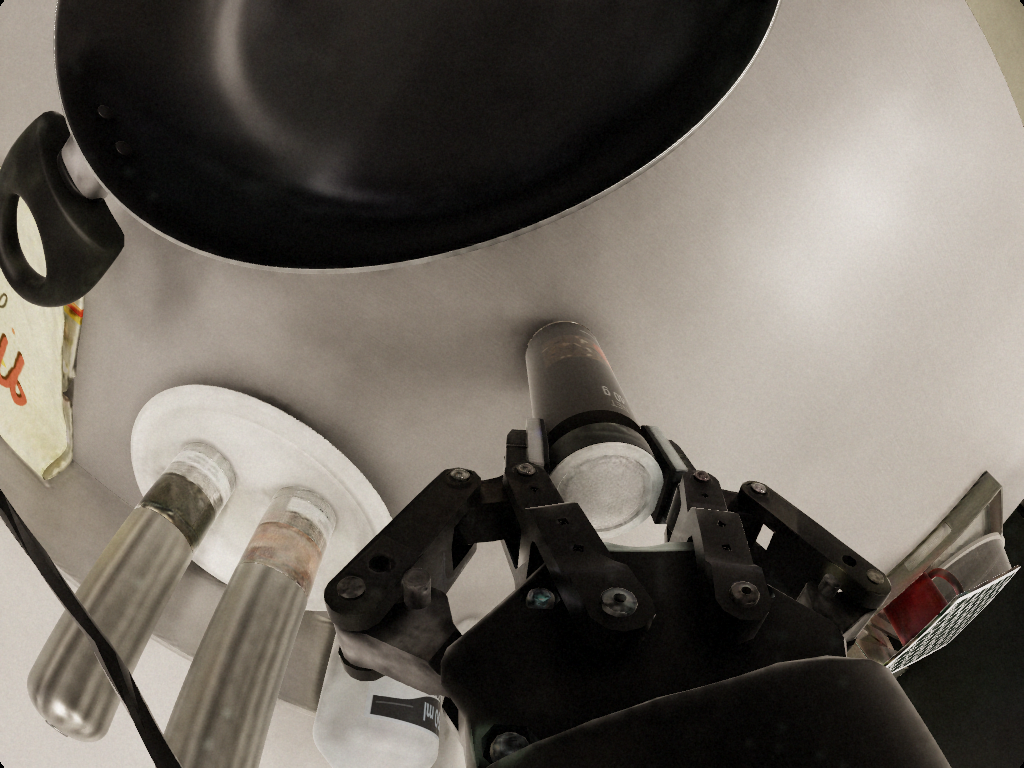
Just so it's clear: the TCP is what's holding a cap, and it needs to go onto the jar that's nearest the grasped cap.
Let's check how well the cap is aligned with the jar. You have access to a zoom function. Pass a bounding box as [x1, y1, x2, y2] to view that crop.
[490, 390, 670, 570]
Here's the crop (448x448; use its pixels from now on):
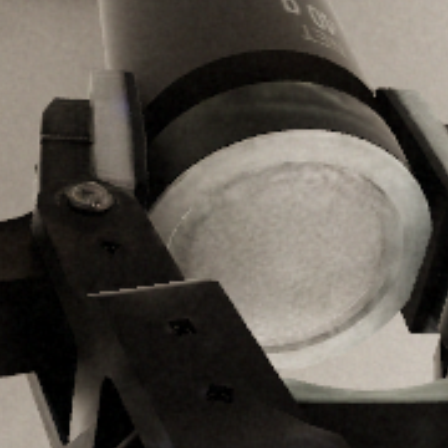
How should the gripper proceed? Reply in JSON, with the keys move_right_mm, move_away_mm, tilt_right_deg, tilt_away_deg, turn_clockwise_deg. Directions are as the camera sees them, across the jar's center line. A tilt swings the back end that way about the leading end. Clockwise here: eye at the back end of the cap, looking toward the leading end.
{"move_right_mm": 0.1, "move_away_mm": 0.1, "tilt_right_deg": -1, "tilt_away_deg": 4, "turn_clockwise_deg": 0}
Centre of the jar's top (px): (256, 166)
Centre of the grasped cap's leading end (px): (267, 206)
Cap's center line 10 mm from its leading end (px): (280, 250)
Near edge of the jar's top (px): (224, 55)
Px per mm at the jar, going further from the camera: 5.2
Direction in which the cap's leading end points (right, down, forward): [-0.01, -0.41, 0.91]
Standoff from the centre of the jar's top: 9.4 mm
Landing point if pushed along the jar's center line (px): (255, 166)
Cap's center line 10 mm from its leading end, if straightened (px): (280, 254)
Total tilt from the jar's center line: 4 degrees
